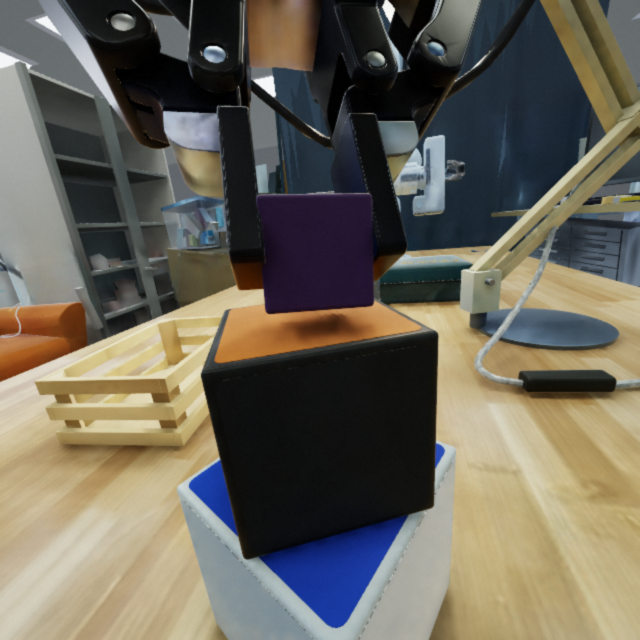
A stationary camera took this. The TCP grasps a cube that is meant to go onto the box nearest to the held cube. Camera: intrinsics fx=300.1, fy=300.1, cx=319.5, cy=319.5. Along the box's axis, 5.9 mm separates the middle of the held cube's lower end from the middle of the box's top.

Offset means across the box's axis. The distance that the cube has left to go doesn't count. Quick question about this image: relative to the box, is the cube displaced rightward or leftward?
It's displaced rightward.

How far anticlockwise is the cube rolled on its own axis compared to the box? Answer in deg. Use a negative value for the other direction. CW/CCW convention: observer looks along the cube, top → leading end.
-1.6

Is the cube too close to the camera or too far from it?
Too close

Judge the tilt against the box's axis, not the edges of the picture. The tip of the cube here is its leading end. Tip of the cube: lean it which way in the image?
Right

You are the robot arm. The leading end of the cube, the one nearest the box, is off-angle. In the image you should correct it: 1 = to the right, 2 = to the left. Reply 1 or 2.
1

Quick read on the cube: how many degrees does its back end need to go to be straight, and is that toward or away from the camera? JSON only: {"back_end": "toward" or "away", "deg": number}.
{"back_end": "toward", "deg": 6.6}

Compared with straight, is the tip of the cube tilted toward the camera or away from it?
The tip is tilted 6.6° toward the camera.

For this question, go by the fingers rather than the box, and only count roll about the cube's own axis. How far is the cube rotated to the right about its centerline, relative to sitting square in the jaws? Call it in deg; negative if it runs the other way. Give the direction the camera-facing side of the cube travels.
-2.1

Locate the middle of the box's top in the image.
[307, 317]

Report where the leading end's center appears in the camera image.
[313, 304]

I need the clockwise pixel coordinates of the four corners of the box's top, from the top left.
[223, 308], [362, 289], [441, 330], [198, 371]

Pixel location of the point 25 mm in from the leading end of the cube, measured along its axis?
[308, 205]

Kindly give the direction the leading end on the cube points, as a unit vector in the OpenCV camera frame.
[0.05, 0.98, 0.18]

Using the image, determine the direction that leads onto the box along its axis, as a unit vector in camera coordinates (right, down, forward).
[0.09, 0.95, 0.29]

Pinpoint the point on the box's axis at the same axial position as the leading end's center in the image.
[305, 297]

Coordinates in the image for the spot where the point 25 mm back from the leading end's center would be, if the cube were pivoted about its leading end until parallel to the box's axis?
[303, 204]

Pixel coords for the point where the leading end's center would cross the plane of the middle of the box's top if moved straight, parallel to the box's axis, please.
[315, 325]
